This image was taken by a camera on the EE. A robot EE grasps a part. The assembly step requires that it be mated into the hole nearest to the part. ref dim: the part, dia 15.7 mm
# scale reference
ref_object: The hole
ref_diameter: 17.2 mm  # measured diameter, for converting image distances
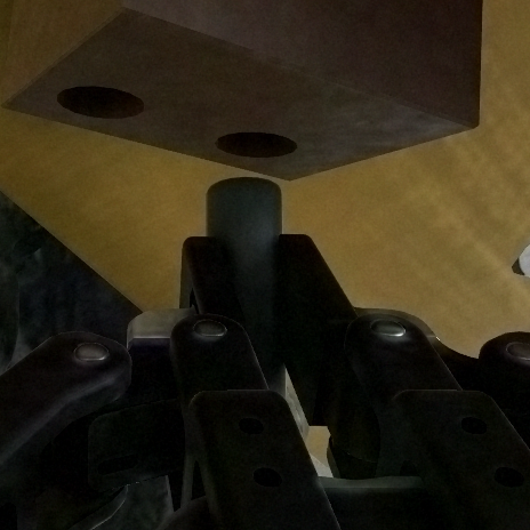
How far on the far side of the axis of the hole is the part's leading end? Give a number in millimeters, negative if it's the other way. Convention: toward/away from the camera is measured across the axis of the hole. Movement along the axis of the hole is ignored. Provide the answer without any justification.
-0.3
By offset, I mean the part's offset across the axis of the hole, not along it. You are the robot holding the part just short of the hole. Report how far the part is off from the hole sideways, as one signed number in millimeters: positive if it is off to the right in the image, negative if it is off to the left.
-1.9 mm
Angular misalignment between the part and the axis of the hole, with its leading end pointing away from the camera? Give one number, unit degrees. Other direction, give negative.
3
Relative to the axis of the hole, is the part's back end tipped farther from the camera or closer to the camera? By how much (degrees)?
3° closer
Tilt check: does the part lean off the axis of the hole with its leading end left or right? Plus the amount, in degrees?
5° left
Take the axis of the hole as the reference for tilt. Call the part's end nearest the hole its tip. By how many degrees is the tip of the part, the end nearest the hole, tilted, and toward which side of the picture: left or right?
5° to the left
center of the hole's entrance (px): (255, 145)
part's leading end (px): (243, 186)
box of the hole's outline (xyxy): [214, 132, 297, 157]
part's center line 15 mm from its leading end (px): (244, 255)
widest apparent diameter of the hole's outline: 83 px
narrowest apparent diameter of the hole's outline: 25 px
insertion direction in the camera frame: [0.10, -0.98, 0.16]
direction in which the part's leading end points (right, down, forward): [0.03, -0.98, 0.22]
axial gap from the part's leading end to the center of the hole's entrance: 9.2 mm
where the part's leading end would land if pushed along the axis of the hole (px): (246, 144)
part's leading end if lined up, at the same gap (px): (252, 187)
